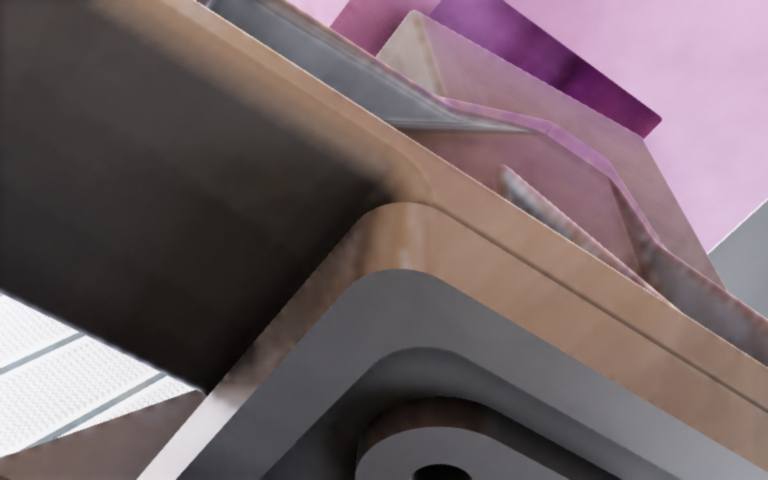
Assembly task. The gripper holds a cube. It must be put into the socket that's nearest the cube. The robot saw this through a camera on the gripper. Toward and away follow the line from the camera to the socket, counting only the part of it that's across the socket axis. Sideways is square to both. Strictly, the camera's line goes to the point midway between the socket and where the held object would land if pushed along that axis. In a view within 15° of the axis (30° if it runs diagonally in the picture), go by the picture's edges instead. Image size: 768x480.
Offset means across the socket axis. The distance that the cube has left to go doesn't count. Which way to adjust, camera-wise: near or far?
Far.

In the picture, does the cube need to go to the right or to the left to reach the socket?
It needs to go to the right.

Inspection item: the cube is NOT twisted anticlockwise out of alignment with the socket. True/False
False

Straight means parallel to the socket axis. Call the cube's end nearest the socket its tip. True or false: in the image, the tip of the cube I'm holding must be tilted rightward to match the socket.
False

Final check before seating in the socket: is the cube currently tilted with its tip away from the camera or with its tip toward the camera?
It is tilted with its tip 2.9° toward the camera.

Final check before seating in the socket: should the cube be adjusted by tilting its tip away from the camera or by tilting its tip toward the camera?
It should be adjusted by tilting its tip 2.9° away from the camera.

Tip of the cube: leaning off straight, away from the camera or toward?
Toward
